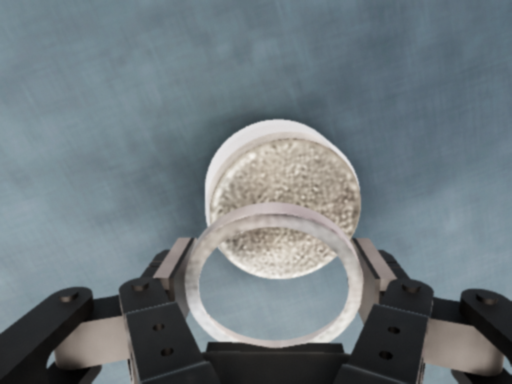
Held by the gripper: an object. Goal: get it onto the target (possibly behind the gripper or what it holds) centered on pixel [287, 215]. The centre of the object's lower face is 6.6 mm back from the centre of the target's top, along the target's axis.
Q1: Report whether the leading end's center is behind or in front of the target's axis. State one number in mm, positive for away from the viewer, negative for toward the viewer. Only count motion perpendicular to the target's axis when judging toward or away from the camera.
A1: 18.8
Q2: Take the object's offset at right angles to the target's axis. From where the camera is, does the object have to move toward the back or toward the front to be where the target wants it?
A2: front
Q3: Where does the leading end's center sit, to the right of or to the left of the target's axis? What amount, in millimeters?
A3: Left, 12.9 mm
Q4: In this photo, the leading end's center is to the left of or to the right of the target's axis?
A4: Left
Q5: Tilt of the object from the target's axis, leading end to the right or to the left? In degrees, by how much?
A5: Right, 9 degrees
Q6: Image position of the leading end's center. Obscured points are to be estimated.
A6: (272, 278)
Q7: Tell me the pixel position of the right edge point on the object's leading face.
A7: (357, 257)
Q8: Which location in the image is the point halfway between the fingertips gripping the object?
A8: (272, 261)
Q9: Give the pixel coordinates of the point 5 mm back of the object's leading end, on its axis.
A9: (273, 287)
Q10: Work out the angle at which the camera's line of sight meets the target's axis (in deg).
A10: 28 degrees
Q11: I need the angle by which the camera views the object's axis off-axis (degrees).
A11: 37 degrees
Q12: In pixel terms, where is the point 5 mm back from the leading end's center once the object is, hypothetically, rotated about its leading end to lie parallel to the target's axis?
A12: (275, 286)
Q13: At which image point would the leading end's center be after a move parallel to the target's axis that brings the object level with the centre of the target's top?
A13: (270, 268)
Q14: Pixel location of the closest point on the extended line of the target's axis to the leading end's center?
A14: (291, 223)
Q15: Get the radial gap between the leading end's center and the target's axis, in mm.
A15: 22.8 mm
